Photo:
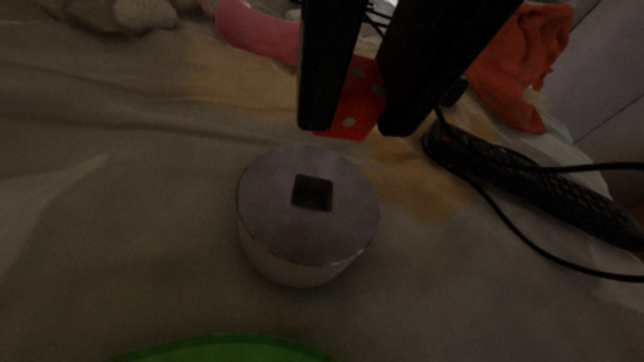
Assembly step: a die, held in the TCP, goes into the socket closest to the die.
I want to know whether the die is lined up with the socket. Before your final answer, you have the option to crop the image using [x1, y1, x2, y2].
[240, 0, 510, 270]
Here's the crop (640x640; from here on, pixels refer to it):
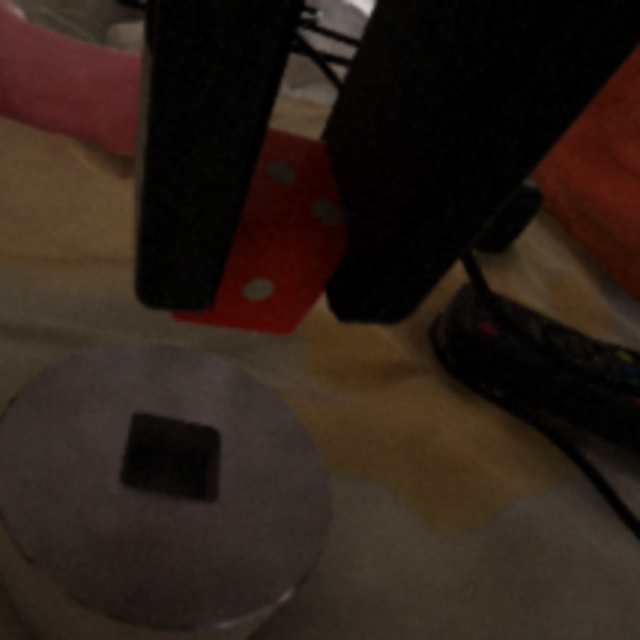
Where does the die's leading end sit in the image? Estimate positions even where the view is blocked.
(226, 282)
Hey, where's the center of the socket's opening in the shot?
(173, 455)
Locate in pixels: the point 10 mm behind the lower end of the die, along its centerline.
(258, 217)
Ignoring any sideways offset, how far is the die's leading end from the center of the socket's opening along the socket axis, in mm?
33 mm
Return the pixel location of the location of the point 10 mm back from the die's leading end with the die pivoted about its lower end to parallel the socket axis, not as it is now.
(253, 203)
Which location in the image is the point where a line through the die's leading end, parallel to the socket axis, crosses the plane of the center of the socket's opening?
(170, 445)
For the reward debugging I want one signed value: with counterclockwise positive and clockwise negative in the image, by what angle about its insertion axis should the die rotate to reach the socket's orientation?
-10°
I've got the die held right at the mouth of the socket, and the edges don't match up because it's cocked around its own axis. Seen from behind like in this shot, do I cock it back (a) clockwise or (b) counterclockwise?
a
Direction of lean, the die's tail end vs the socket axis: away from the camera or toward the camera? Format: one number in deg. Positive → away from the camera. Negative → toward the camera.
-13
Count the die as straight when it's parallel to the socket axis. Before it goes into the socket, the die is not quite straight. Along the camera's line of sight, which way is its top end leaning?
Toward the camera
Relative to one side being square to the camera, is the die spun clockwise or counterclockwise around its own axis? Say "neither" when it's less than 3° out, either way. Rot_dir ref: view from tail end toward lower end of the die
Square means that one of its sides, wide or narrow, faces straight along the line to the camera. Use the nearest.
Counterclockwise
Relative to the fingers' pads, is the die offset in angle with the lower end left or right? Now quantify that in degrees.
6° left
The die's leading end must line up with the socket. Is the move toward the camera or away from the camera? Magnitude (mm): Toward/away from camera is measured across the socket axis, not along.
2 mm toward
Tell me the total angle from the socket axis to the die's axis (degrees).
14
